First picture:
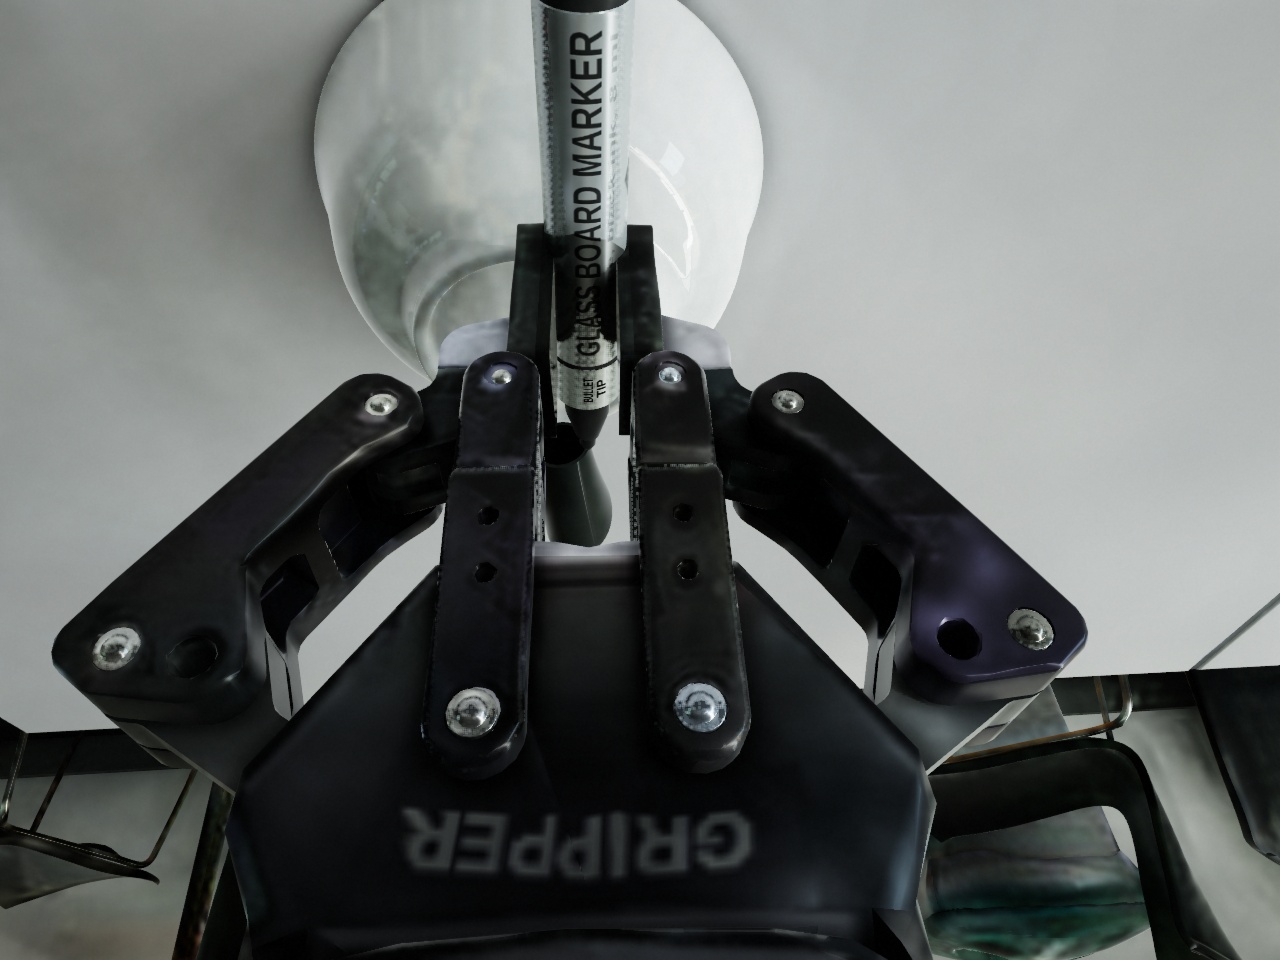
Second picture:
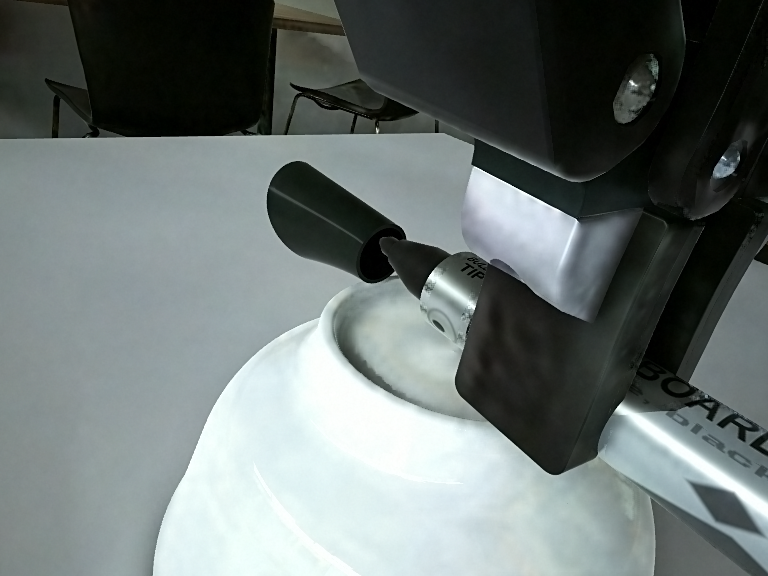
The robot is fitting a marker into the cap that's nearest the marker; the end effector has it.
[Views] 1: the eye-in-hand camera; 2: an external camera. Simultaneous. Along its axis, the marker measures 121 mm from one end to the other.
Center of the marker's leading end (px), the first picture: (587, 448)
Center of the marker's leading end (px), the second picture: (381, 240)
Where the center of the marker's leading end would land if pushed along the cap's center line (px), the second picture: (361, 227)
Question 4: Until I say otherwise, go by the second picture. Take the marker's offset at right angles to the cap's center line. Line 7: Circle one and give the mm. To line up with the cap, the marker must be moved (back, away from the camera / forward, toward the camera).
Back, away from the camera, 11.0 mm
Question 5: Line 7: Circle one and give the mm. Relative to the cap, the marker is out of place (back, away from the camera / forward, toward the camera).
Forward, toward the camera, 11.0 mm
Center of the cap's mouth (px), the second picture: (382, 254)
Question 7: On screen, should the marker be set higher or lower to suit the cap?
lower
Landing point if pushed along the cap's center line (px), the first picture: (591, 466)
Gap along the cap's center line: 7.0 mm
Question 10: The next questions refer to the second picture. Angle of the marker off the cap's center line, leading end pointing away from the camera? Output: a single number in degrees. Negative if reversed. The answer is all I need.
6
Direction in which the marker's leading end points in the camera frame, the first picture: [-0.04, 0.58, 0.81]
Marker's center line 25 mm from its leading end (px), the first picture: (587, 379)
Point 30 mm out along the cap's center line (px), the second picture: (475, 315)
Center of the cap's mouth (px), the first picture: (560, 444)
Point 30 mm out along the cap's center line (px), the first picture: (542, 361)
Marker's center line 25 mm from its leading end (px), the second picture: (457, 292)
